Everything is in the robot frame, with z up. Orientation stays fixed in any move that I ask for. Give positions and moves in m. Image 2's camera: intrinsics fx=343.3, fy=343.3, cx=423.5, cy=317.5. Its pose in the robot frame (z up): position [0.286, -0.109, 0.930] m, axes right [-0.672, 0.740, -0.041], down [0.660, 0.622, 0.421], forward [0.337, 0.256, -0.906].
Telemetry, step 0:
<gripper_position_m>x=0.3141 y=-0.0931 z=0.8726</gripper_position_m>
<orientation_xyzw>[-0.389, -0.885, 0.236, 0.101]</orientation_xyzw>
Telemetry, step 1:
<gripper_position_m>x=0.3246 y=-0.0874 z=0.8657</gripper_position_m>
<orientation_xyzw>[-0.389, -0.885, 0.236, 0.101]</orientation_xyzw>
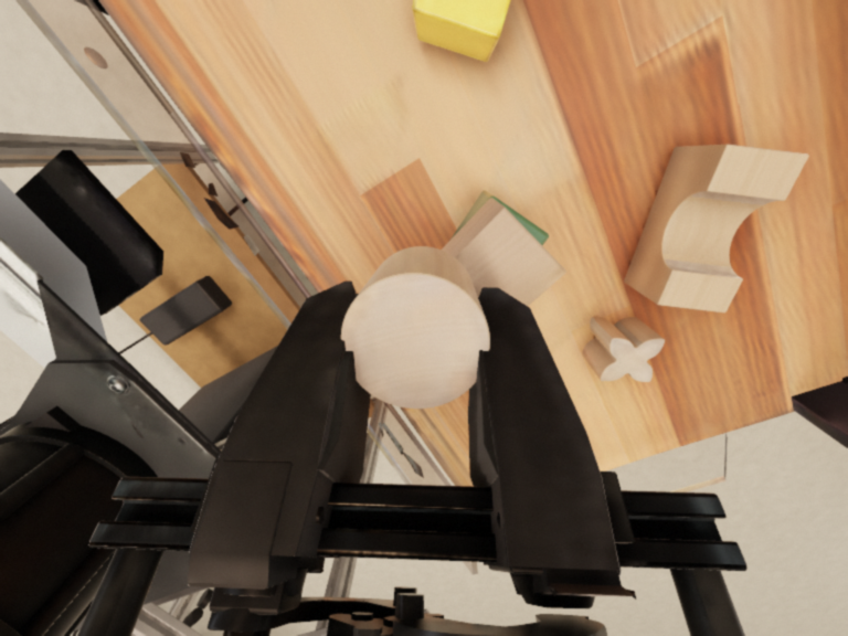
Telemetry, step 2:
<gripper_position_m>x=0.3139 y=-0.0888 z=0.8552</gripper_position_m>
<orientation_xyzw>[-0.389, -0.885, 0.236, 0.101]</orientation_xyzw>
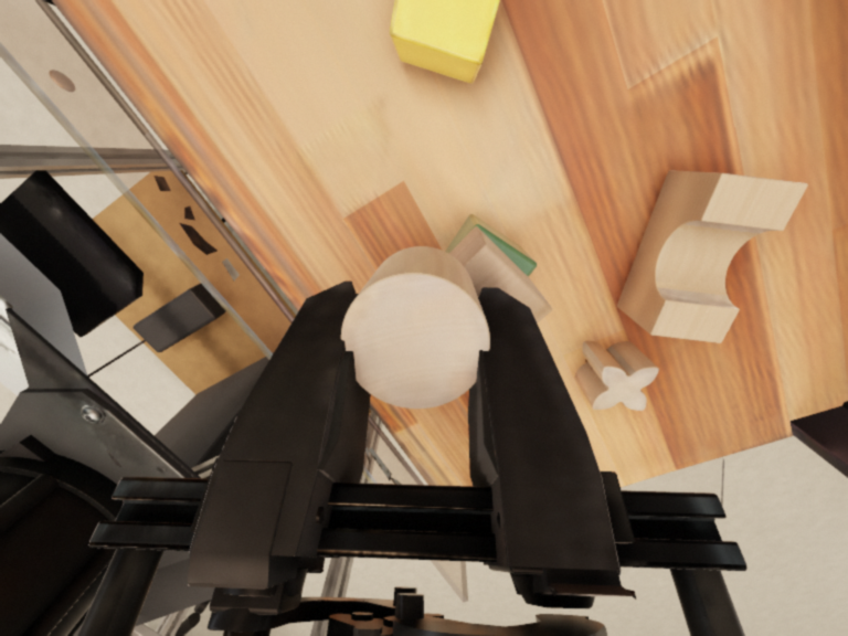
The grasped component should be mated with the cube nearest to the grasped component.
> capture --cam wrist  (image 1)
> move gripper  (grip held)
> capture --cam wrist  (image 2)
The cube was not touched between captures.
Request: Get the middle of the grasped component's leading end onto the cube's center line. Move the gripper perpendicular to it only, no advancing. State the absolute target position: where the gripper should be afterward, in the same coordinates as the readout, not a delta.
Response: x=0.3074 y=-0.0691 z=0.8552
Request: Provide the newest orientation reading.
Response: [-0.389, -0.885, 0.236, 0.101]
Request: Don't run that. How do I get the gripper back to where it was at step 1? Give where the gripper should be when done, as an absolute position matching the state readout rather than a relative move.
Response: x=0.3246 y=-0.0874 z=0.8657
